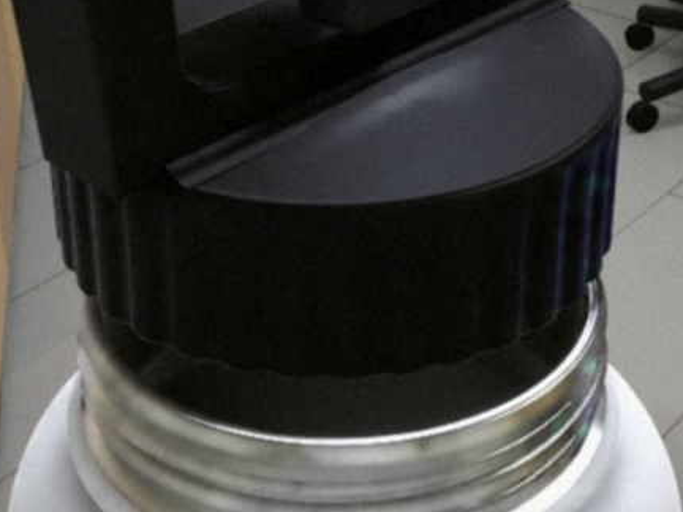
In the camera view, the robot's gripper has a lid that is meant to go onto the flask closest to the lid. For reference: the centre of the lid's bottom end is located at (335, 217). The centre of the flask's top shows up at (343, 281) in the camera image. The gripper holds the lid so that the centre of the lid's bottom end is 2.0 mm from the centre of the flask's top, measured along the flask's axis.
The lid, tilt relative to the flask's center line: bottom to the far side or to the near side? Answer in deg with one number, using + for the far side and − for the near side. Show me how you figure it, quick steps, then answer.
If it were straight, the lid would be seen about 59° from end-on
It's seen about 58° from end-on
Its back end leans 59 - 58 = 1° to the near side, so its bottom points to the far side
Final answer: 1

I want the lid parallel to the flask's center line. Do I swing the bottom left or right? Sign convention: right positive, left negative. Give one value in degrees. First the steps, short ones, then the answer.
Bottom at (335, 217)
20 mm back along its center line: (335, 73)
If it were straight, that would be at (333, 71)
The difference has a component of 2.2 px right
At about 8.46 px/mm, that's 2.2 / 8.46 = 0.3 mm
Its back end leans asin(0.3 / 20) = 1° that way, so its bottom points left
Final answer: 1

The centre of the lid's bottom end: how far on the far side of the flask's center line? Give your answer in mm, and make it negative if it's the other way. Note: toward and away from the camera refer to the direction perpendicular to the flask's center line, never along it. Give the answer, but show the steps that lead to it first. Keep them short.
Bottom at (335, 217), flask at (343, 281)
Gap along the axis ≈ 2.0 mm
Pushed straight on, it lands at (335, 230)
Its miss has a component of 51.5 px to the far side
Scale that way ≈ 4.31 px/mm
Offset = 51.5 / 4.31 = 11.9 mm
Final answer: 11.9
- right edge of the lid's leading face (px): (608, 216)
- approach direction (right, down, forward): [0.00, 0.84, 0.55]
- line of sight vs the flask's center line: 57°
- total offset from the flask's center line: 12.0 mm
